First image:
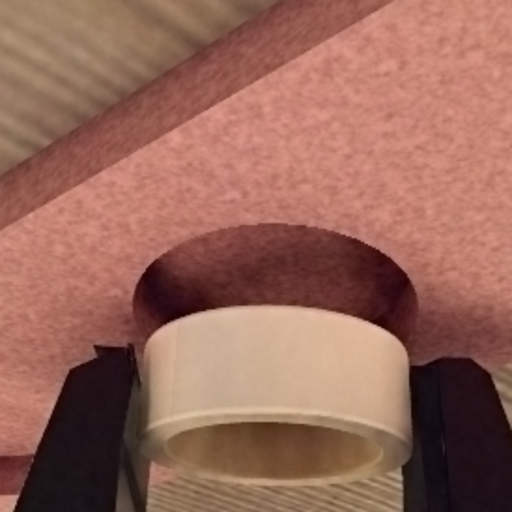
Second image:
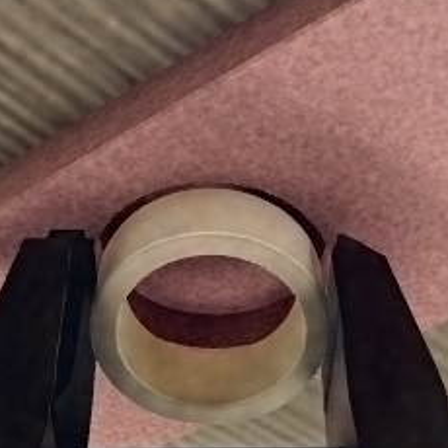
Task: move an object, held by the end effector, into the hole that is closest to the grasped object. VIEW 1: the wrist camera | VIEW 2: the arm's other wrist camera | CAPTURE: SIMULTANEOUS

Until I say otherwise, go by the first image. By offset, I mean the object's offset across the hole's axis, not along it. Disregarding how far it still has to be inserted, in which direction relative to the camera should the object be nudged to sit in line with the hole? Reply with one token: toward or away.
toward

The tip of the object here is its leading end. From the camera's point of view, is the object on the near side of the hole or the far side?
The far side.

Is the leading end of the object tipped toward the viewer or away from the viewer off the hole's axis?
toward

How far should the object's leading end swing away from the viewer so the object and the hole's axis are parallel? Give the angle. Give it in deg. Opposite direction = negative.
11
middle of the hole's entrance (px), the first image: x=275, y=316
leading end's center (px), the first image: x=275, y=356
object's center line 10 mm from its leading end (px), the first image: x=274, y=420
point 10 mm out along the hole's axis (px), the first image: x=275, y=372
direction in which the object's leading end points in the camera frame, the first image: [0.03, -0.86, 0.50]
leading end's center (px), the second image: x=211, y=283
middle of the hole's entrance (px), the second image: x=212, y=272
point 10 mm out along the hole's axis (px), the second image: x=211, y=312
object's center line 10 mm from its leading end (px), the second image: x=211, y=316
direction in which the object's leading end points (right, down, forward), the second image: [-0.06, -0.45, 0.89]
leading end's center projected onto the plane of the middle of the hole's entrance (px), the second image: x=212, y=261
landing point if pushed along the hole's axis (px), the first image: x=275, y=326
